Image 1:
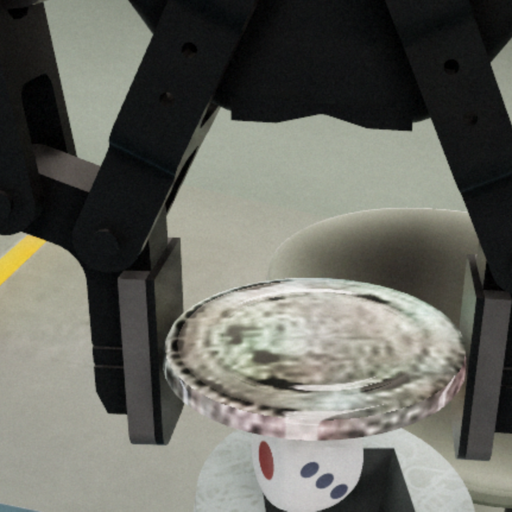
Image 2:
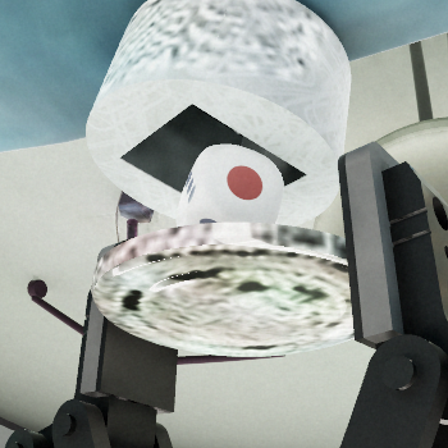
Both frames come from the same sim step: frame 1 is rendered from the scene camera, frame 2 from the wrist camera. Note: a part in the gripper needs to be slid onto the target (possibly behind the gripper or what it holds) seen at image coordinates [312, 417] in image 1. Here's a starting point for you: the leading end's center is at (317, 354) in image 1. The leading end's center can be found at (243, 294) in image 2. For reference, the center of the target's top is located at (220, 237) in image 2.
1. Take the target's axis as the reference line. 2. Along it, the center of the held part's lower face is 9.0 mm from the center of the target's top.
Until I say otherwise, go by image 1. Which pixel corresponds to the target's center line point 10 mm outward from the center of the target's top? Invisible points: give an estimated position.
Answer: (320, 377)
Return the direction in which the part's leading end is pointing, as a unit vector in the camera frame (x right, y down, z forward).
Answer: [-0.06, 0.92, 0.38]
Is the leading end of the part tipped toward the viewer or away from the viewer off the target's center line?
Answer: toward
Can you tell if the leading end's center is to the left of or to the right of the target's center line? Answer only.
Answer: left
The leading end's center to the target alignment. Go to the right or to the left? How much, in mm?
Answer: right, 1.5 mm
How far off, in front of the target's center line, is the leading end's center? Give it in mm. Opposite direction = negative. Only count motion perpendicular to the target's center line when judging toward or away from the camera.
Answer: -8.5
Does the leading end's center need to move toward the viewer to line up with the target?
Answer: yes
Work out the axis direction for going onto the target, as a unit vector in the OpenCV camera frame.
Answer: [-0.20, 0.87, 0.46]
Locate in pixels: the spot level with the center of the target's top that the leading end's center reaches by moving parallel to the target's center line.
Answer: (310, 390)
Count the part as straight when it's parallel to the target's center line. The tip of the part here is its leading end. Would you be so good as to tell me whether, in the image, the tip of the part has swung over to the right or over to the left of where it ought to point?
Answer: It has swung 8° over to the right.
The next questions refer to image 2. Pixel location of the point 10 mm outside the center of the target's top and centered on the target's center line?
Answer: (210, 282)
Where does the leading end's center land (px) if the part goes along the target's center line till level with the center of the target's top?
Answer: (251, 255)
